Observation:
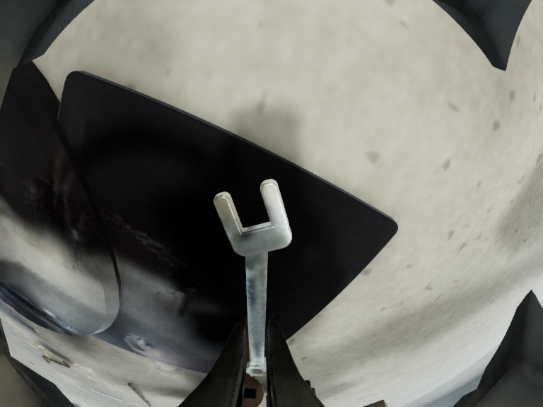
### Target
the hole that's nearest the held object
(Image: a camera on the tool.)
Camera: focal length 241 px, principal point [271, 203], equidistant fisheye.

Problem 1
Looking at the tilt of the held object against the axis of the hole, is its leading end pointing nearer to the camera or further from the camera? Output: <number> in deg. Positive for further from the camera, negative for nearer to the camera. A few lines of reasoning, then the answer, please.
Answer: If it were straight, the held object would be seen about 20° from end-on
It's seen about 26° from end-on
Its tail end leans 26 - 20 = 6° further from the camera, so its leading end points nearer to the camera
Answer: -6
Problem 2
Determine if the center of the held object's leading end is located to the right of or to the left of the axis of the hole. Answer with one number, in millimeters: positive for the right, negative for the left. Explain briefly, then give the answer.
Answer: Leading end at [257, 373], hole at [242, 392]
Gap along the axis ≈ 11.3 mm
Pushed straight in, it lands at [257, 379]
Its miss has a component of 16.2 px to the right
Scale that way ≈ 1.72 px/mm
Offset = 16.2 / 1.72 = 9.4 mm
Answer: +9.4
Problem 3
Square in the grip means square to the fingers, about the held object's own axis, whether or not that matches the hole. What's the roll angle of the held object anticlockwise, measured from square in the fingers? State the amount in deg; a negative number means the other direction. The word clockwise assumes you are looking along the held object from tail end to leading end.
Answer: -1
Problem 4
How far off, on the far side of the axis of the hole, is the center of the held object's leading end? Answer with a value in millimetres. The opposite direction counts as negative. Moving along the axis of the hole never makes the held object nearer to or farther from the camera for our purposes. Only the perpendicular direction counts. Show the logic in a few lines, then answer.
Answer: Leading end at [257, 373], hole at [242, 392]
Gap along the axis ≈ 11.3 mm
Pushed straight in, it lands at [257, 379]
Its miss has a component of 13.0 px further from the camera
Scale that way ≈ 1.51 px/mm
Offset = 13.0 / 1.51 = 8.6 mm
Answer: +8.6
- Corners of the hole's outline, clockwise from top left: [230, 387], [254, 389], [254, 397], [229, 396]
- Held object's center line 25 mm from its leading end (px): [256, 351]
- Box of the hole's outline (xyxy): [229, 387, 254, 397]
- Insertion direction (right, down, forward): [-0.05, 0.87, 0.50]
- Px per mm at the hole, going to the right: 1.7
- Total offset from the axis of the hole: 12.8 mm
